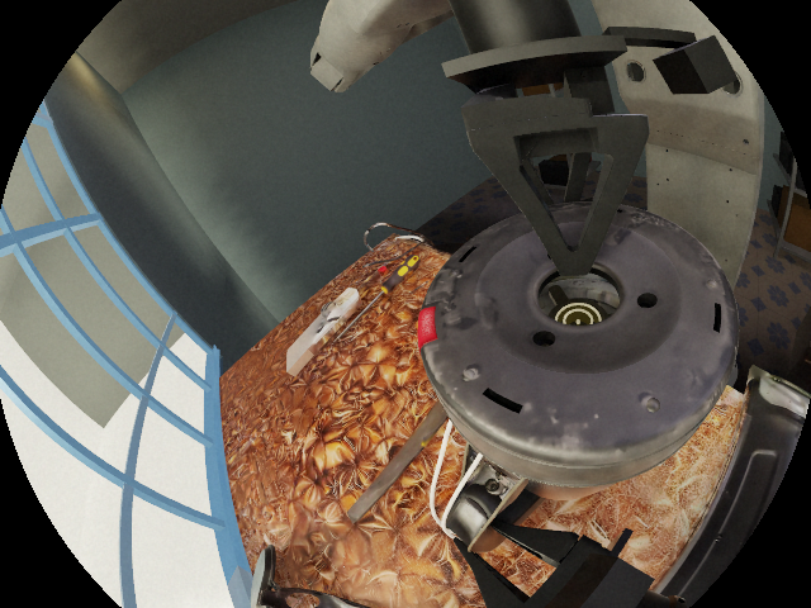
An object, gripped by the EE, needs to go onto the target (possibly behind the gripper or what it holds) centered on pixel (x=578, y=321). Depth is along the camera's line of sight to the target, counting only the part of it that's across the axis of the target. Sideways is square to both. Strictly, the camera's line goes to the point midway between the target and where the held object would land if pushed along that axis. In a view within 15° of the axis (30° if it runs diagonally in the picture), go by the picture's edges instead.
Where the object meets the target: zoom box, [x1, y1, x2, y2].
[390, 208, 790, 608]
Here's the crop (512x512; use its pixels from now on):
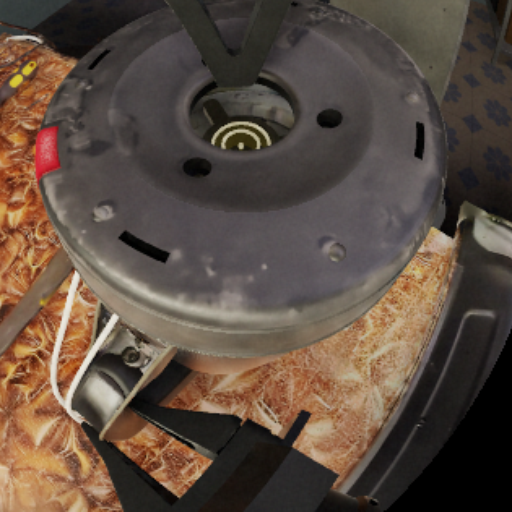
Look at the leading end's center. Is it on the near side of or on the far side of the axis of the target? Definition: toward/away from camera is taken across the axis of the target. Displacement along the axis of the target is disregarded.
Near side
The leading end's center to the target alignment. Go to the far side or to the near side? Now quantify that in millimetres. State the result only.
Far side, 4.8 mm
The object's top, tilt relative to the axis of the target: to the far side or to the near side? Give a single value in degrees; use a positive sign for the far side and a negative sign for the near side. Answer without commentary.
0.3
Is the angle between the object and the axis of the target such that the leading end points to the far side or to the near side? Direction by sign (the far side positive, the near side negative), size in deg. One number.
-0.3
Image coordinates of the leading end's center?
(242,149)
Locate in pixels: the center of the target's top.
(240,145)
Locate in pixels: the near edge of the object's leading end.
(214,356)
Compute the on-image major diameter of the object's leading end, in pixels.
369 px
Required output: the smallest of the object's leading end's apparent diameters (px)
317 px
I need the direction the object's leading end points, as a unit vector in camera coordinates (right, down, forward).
[0.41, 0.70, 0.58]
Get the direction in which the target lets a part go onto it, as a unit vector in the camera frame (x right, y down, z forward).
[0.41, 0.70, 0.59]
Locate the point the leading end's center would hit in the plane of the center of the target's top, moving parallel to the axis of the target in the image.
(241,154)
